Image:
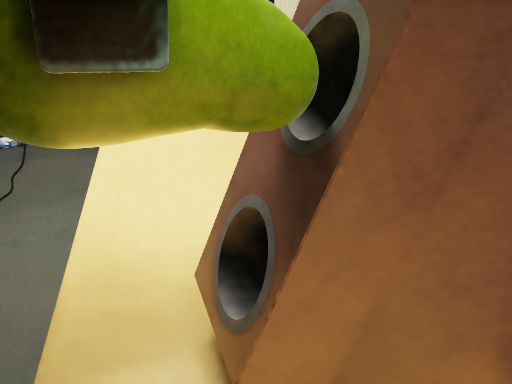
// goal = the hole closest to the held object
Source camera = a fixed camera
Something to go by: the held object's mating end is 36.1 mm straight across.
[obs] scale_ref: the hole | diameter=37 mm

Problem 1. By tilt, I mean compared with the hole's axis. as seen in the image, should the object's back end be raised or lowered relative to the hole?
it should be lowered.

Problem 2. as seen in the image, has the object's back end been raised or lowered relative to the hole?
it's been raised.

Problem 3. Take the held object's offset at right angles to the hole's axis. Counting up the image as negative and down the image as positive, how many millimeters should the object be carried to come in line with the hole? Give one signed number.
-4.7 mm

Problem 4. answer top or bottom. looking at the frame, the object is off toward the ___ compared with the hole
bottom
